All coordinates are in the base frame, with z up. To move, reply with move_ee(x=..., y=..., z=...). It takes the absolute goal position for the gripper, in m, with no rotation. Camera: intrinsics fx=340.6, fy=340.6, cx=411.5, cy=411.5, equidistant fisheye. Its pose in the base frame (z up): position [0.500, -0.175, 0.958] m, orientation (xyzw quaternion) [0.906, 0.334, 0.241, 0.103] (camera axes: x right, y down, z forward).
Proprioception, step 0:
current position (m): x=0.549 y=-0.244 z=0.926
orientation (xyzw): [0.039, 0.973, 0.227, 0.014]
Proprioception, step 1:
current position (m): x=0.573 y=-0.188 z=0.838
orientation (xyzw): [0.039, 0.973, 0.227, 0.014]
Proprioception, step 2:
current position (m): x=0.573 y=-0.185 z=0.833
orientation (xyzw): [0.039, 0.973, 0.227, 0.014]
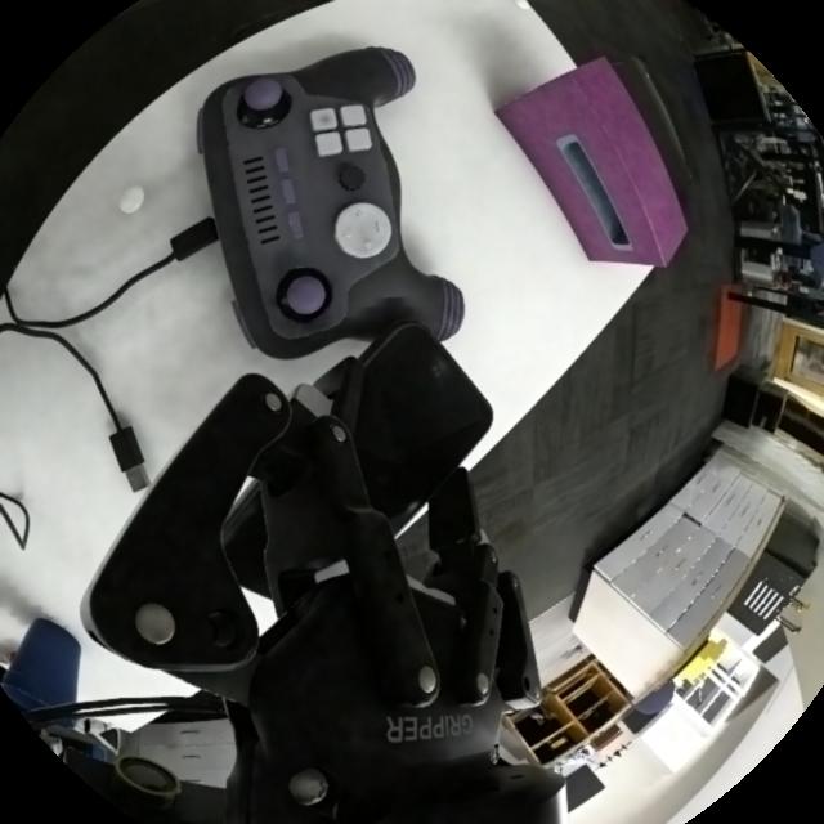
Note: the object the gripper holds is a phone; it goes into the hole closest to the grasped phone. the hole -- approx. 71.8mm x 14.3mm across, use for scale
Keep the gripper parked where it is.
move_ee(x=0.573, y=-0.185, z=0.833)

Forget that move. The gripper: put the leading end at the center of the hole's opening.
move_ee(x=0.576, y=-0.046, z=0.824)

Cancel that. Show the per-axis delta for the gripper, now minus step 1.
x=0.000 y=0.003 z=-0.005
